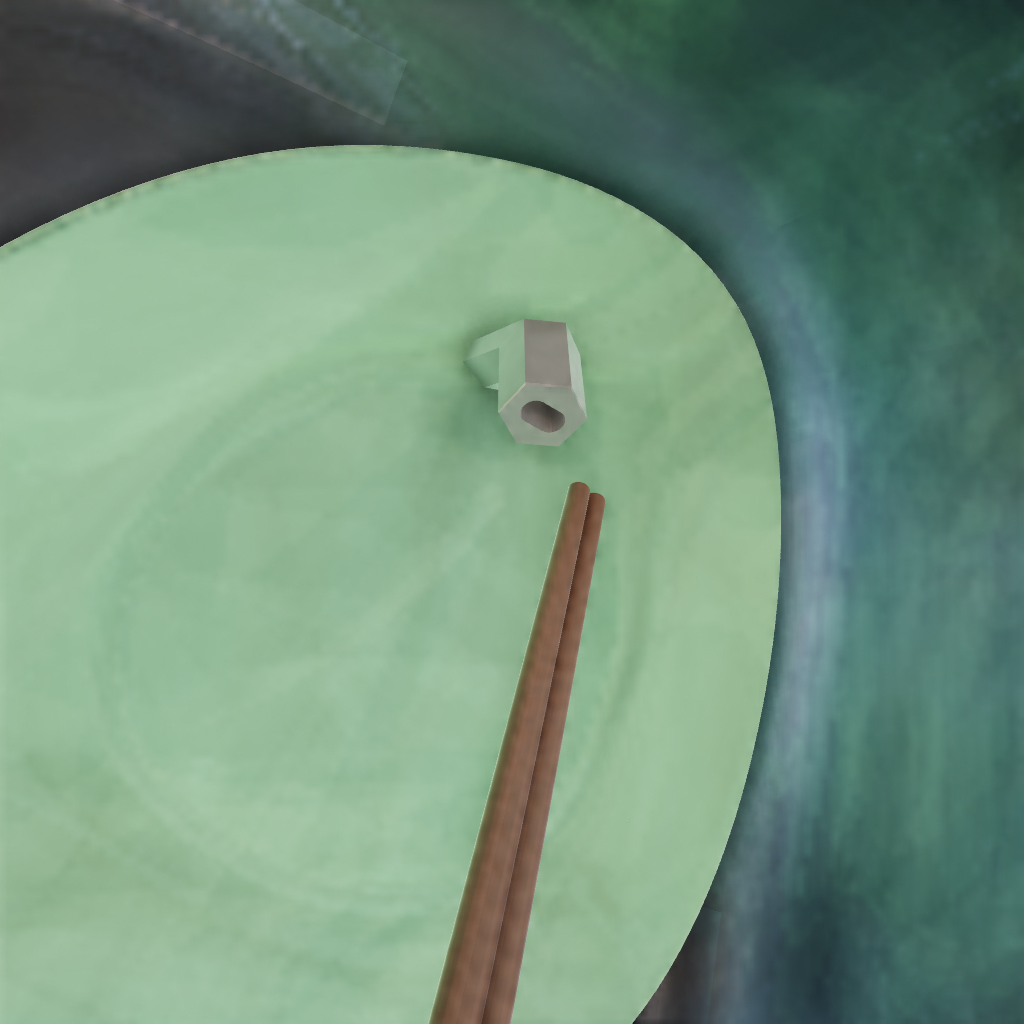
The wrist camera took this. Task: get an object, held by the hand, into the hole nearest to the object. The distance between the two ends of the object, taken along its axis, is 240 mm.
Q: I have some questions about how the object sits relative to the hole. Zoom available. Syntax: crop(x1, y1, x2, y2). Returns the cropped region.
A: crop(450, 320, 790, 660)
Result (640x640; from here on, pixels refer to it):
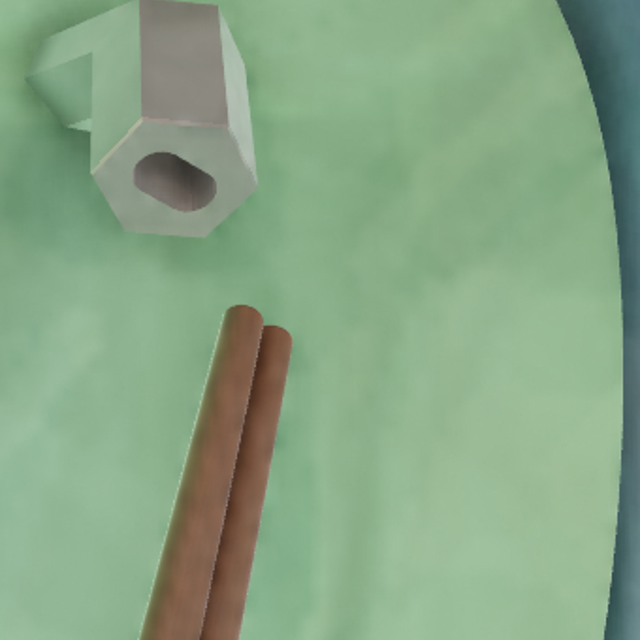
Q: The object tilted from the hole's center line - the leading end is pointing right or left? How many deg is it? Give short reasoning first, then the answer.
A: Leading end at (259,325)
30 mm back along its center line: (199,594)
If it were straight, that would be at (285,593)
The difference has a component of 85.9 px left
At about 12.12 px/mm, that's 85.9 / 12.12 = 7.1 mm
Its tail end leans asin(7.1 / 30) = 14° that way, so its leading end points right
Final answer: 14° right
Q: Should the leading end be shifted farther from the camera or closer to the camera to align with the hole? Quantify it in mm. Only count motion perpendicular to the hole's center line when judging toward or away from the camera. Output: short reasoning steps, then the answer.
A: Leading end at (259,325), hole at (174,182)
Gap along the axis ≈ 24.5 mm
Pushed straight in, it lands at (242,161)
Its miss has a component of 15.6 px closer to the camera
Scale that way ≈ 6.92 px/mm
Offset = 15.6 / 6.92 = 2.3 mm
Final answer: 2.3 mm farther
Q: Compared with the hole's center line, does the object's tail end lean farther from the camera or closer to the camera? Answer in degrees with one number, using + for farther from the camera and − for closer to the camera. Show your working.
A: If it were straight, the object would be seen about 48° from end-on
It's seen about 50° from end-on
Its tail end leans 50 - 48 = 2° farther from the camera, so its leading end points closer to the camera
Final answer: 2
